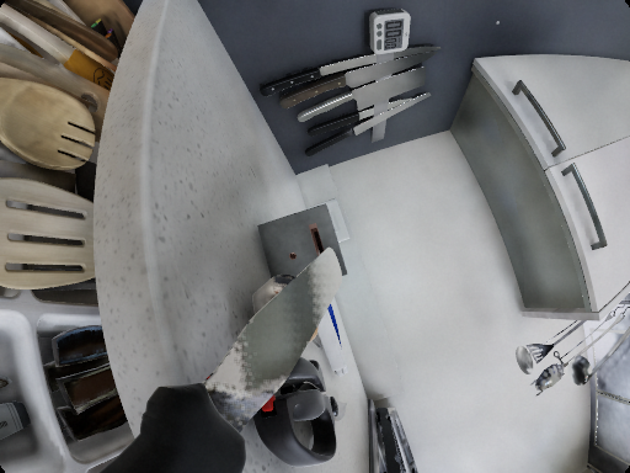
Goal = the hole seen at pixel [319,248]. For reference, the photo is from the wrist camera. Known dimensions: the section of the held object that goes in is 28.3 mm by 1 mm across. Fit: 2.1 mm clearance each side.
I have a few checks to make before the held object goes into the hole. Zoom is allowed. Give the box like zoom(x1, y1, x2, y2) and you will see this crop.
zoom(220, 140, 410, 330)
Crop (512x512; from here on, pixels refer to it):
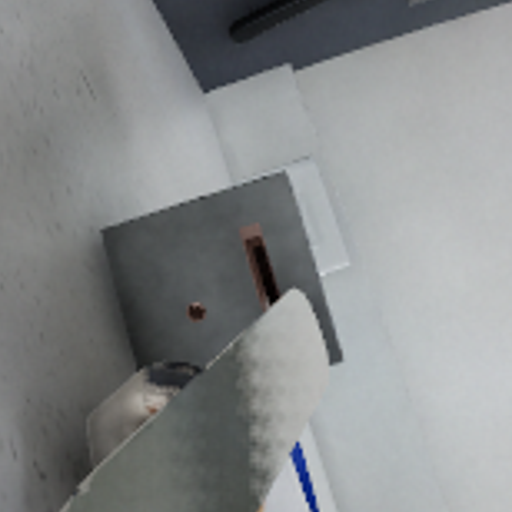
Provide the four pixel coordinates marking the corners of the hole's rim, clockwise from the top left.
(243, 239), (260, 234), (292, 342), (275, 347)
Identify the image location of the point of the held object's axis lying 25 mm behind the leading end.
(294, 356)
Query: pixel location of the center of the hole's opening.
(267, 290)
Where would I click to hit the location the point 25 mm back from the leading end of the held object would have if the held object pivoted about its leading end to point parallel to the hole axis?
(312, 324)
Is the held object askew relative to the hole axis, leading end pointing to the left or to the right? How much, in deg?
10° right
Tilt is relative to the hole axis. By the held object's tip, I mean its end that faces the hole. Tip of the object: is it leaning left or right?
Right.
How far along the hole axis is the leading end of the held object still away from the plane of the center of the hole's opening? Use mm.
Can't tell exactly from nearly end-on: probably 0 to 16 mm. A look from the side would settle it.
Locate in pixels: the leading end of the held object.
(317, 325)
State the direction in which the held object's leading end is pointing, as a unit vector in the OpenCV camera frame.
[0.29, -0.22, 0.93]
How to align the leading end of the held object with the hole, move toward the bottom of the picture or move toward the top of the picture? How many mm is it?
10.1 mm up
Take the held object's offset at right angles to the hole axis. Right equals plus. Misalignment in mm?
14.4 mm
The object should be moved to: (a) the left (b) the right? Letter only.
a
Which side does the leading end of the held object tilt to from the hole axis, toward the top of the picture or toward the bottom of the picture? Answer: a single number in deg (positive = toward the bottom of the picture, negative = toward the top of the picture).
-18
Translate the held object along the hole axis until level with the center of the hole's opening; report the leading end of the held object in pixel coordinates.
(318, 325)
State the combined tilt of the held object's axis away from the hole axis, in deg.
21
